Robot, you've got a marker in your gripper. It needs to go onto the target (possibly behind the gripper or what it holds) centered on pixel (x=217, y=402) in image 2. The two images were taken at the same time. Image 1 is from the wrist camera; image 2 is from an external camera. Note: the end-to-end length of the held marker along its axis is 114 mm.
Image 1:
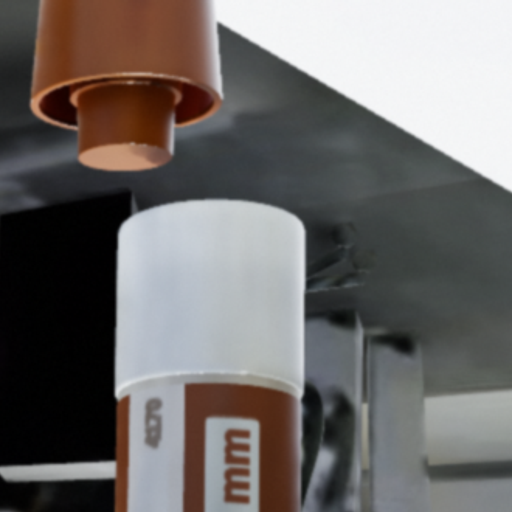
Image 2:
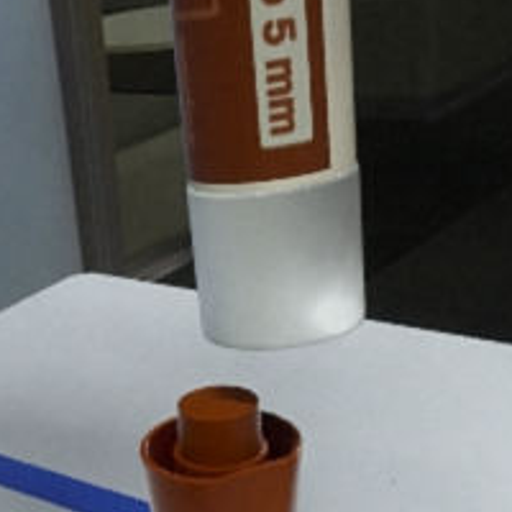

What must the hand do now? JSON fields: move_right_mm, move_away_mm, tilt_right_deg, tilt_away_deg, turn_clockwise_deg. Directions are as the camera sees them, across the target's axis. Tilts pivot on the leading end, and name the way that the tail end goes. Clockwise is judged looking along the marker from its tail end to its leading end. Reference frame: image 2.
{"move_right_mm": -7.4, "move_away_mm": -3.6, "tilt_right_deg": 3, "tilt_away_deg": -5, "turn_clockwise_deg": 0}

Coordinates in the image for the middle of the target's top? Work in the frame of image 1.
(125, 157)

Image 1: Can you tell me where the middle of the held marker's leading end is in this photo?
(210, 230)

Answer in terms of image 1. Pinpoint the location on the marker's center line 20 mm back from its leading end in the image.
(208, 432)

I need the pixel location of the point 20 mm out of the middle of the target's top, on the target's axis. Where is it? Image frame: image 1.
(123, 360)

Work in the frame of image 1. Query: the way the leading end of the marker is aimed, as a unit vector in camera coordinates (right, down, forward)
[0.03, -0.99, 0.14]

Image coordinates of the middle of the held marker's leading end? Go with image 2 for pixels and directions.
(282, 324)

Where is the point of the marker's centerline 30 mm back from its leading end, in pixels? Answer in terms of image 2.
(261, 36)

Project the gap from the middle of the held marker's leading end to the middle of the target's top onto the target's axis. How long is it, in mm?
7.4 mm

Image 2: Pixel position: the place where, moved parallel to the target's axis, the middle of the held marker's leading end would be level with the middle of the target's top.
(283, 384)

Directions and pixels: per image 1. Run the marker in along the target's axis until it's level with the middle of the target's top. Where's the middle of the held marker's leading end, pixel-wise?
(211, 155)
